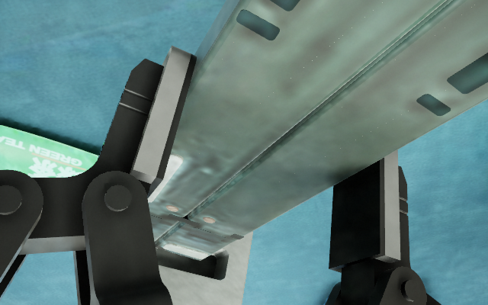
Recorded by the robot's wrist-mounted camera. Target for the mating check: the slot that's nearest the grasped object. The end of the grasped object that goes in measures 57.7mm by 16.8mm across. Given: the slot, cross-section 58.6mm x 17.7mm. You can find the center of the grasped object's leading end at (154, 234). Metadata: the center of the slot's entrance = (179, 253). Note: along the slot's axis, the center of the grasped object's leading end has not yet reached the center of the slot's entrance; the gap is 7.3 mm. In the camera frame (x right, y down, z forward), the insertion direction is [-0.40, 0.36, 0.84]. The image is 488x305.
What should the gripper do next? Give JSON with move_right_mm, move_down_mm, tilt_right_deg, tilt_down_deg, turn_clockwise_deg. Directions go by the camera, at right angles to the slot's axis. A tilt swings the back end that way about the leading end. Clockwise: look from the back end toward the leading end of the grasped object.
{"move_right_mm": 16.2, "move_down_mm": 7.9, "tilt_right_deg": -3, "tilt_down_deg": 3, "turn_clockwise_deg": -1}

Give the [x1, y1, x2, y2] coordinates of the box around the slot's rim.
[122, 224, 229, 281]

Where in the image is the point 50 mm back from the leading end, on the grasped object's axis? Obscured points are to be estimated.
(185, 206)

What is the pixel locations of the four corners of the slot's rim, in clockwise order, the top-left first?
(132, 224), (229, 250), (224, 281), (122, 256)

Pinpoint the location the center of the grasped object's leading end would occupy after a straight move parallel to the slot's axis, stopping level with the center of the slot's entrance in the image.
(151, 236)

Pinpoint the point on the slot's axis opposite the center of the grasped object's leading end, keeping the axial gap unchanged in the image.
(182, 251)
